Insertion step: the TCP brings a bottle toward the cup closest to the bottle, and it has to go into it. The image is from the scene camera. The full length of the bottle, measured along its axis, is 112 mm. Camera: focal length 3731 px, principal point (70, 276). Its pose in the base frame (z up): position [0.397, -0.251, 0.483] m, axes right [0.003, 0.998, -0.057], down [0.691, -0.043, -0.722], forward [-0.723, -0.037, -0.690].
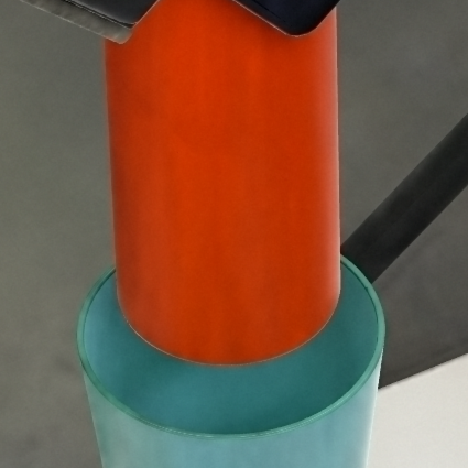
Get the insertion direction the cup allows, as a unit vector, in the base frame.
[0.00, 0.00, -1.00]
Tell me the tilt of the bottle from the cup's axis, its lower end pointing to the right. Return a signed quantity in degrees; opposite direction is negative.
0
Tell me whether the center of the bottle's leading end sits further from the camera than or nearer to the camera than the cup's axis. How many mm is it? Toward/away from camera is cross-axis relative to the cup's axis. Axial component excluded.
further, 0.2 mm
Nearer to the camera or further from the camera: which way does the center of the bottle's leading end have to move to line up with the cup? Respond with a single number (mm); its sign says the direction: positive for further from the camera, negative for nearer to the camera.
-0.2
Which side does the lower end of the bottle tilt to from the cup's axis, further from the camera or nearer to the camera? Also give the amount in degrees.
nearer, 1°
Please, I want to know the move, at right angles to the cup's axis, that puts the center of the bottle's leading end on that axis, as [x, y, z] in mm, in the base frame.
[0.2, 0.0, 0.0]
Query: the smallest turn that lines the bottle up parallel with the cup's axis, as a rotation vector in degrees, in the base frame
[0, 1, 0]
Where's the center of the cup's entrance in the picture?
(230, 327)
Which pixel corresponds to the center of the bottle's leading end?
(228, 291)
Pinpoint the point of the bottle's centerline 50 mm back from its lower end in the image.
(220, 44)
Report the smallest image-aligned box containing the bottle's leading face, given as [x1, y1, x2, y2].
[117, 217, 340, 369]
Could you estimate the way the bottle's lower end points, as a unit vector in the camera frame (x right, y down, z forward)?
[0.05, 0.73, 0.68]
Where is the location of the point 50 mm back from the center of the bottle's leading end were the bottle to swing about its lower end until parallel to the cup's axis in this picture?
(219, 47)
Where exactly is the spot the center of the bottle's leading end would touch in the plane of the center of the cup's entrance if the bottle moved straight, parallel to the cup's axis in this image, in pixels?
(230, 326)
